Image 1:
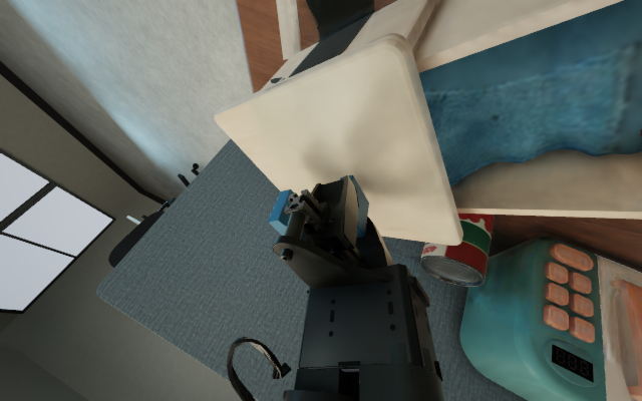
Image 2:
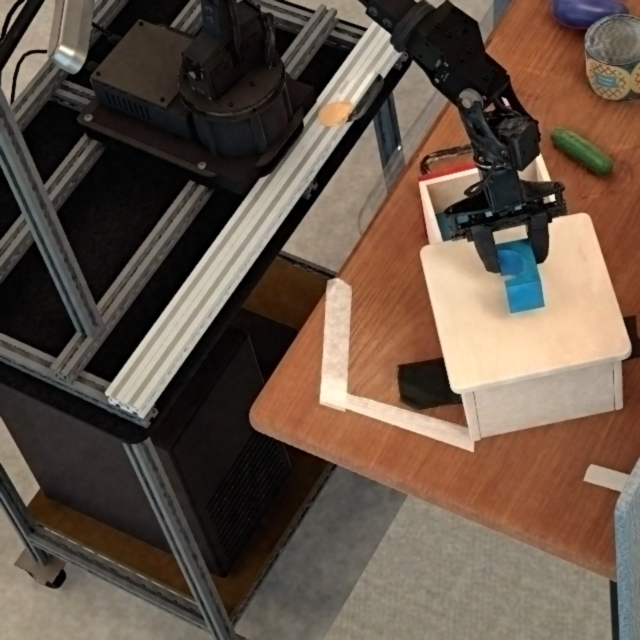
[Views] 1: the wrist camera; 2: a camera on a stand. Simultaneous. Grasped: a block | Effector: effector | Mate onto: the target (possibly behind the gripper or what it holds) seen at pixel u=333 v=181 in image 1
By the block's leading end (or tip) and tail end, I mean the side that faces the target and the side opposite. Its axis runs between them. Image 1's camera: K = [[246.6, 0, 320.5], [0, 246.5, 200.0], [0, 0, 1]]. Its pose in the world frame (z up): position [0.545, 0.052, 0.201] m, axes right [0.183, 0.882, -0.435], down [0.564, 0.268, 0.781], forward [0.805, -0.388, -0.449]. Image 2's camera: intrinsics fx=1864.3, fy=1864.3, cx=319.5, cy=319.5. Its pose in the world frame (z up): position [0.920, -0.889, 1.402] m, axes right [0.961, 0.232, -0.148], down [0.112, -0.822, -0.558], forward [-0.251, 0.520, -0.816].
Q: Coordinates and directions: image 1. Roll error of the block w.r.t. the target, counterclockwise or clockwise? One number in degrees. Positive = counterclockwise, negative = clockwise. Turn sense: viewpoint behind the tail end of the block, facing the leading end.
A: -1.4

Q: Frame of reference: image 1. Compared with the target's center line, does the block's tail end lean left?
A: No

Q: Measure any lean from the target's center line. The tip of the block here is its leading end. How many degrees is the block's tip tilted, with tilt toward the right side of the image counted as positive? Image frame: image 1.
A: -10.1°

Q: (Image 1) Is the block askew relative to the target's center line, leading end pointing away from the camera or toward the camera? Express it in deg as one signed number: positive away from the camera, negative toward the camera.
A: 11.9

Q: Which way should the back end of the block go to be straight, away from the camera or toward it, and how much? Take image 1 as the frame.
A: Away from the camera, 11.9 degrees.
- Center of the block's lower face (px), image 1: [323, 196]
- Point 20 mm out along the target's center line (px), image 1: [321, 202]
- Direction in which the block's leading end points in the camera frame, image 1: [0.22, -0.76, 0.61]
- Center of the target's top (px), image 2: [522, 297]
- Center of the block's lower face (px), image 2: [521, 288]
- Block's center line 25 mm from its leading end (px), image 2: [518, 265]
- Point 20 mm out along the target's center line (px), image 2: [521, 283]
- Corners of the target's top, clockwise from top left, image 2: [418, 246], [589, 209], [633, 351], [451, 390]
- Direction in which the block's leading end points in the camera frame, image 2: [0.19, 0.75, 0.63]
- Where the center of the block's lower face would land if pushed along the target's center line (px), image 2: [522, 298]
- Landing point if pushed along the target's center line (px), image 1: [332, 181]

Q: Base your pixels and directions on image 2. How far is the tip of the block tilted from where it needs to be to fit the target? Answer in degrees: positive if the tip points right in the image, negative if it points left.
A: +2.3°

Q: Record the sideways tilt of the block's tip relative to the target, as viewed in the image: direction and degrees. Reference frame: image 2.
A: Right, 2.3°
